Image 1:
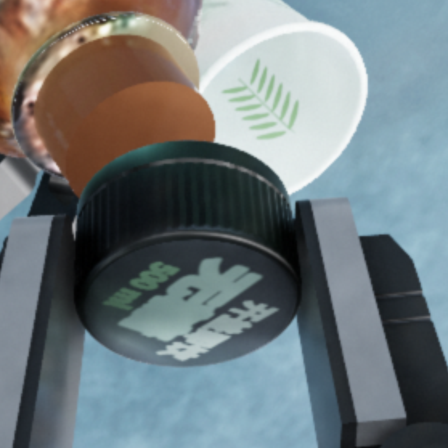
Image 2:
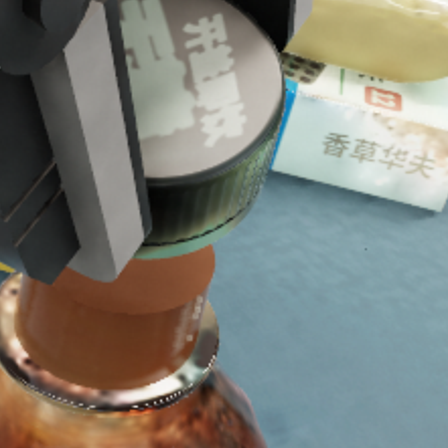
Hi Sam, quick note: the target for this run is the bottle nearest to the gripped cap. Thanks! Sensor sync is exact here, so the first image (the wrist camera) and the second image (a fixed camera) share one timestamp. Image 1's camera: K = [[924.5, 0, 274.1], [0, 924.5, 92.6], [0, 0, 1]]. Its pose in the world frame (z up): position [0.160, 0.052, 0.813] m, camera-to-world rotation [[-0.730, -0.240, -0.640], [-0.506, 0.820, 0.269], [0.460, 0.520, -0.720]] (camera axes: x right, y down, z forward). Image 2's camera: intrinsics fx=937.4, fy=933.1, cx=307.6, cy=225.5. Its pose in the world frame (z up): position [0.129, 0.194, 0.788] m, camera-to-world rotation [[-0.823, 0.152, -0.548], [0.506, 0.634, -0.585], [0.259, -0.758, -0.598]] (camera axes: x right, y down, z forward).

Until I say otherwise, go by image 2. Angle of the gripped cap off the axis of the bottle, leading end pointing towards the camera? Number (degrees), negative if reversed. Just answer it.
-22
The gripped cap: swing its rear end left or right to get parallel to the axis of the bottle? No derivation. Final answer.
Right
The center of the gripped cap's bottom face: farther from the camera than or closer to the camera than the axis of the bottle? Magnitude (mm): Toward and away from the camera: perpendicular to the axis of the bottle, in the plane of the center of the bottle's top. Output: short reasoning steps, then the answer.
Image 2: leading end at [145, 150], bottle at [124, 248]
Image 1: leading end at [185, 215], bottle at [143, 150]
Let g be the gap along the axis, d the offset away from image 2's camera, and s the offset to the right in image 2
s ≈ 0.3 mm
In image 2 it looks 12.5 mm out along the axis: 0.76 g + 0.65 d = 12.5
In image 1 it looks 0.1 mm across the axis (right is positive): 1.0 d + 0.1 s = 0.1
Solving: g = 16.4 mm, d = 0.1 mm
=> 0.1 mm farther
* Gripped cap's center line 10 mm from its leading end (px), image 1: [186, 270]
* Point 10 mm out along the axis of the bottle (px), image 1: [167, 187]
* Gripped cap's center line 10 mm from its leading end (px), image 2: [147, 103]
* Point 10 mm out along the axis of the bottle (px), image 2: [135, 190]
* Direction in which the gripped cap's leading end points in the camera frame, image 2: [-0.18, 0.48, 0.86]
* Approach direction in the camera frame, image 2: [-0.26, 0.76, 0.60]
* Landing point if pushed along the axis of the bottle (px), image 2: [126, 248]
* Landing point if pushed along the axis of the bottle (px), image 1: [144, 151]
